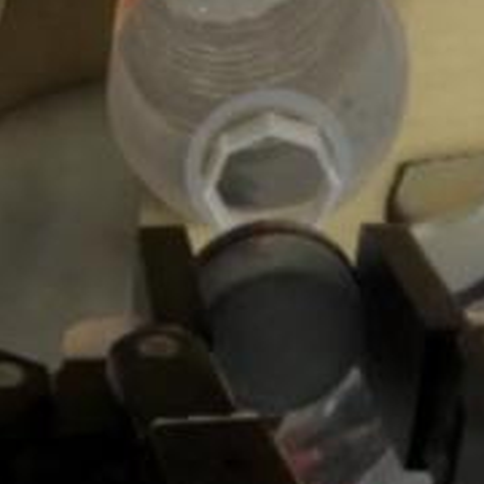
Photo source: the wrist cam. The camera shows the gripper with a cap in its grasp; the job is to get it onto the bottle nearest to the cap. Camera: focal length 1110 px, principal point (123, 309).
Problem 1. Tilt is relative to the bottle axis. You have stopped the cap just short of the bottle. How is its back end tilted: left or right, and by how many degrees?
Right, 6°
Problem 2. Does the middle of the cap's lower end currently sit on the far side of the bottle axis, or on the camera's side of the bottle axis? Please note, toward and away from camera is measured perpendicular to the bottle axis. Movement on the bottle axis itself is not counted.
far side
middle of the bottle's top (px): (271, 191)
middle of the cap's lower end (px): (266, 308)
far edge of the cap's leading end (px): (280, 387)
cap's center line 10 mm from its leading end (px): (277, 339)
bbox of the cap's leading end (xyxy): [173, 219, 360, 389]
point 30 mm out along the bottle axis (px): (287, 276)
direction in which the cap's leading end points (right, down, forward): [-0.05, -0.46, 0.88]
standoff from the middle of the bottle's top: 34.9 mm
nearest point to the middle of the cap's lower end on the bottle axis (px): (290, 292)
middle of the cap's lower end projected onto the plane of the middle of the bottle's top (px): (251, 205)
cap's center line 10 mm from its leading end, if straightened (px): (271, 344)
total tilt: 7 degrees
